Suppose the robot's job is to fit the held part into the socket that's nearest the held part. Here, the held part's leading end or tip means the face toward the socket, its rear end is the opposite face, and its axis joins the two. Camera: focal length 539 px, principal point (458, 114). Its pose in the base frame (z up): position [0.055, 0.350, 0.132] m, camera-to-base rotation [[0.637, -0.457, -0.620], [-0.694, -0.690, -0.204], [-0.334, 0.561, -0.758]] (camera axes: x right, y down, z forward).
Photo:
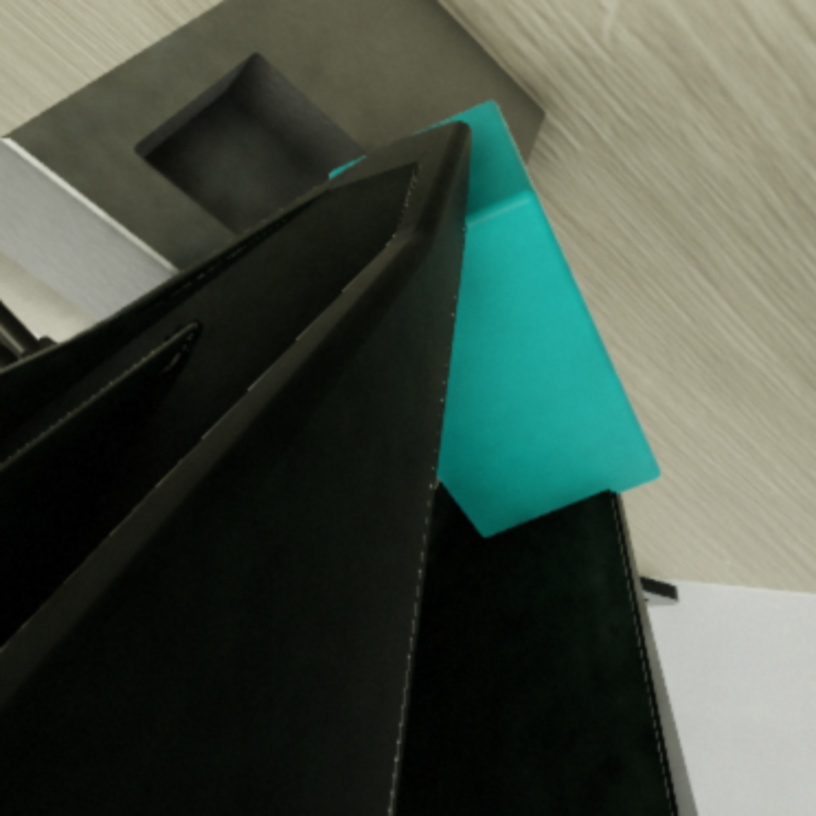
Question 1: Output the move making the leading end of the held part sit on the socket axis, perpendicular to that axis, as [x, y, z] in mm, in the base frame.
[0.0, 20.2, -21.1]
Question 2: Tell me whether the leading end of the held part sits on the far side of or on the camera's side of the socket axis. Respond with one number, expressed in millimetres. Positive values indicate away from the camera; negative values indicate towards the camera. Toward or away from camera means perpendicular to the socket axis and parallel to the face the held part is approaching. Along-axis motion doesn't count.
-9.7
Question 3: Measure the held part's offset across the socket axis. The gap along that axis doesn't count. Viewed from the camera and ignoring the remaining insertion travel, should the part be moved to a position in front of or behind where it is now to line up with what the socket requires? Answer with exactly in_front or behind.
behind
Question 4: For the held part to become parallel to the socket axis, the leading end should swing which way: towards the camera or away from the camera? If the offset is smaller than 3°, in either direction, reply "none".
Away
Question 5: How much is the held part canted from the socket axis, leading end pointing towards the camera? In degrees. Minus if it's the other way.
35
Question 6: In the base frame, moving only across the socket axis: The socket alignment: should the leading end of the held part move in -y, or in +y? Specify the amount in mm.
20.2 mm +y
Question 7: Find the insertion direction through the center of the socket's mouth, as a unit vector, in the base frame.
[-1.00, 0.00, 0.00]
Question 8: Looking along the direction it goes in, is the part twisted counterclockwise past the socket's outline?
Yes.
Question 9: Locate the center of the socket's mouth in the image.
(322, 199)
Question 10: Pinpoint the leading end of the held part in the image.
(405, 354)
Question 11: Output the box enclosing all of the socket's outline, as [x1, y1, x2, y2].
[130, 50, 456, 366]
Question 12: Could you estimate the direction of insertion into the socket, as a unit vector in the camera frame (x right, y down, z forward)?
[-0.64, 0.46, 0.62]
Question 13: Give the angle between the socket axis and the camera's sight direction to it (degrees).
35
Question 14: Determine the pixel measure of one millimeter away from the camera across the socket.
4.8
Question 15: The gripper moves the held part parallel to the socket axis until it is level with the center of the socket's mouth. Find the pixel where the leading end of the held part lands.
(347, 372)
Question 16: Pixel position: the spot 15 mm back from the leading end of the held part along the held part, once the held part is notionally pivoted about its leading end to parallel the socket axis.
(475, 332)
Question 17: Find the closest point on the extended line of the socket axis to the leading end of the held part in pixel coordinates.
(369, 163)
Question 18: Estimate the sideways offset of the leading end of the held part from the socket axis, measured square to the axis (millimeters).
29.2
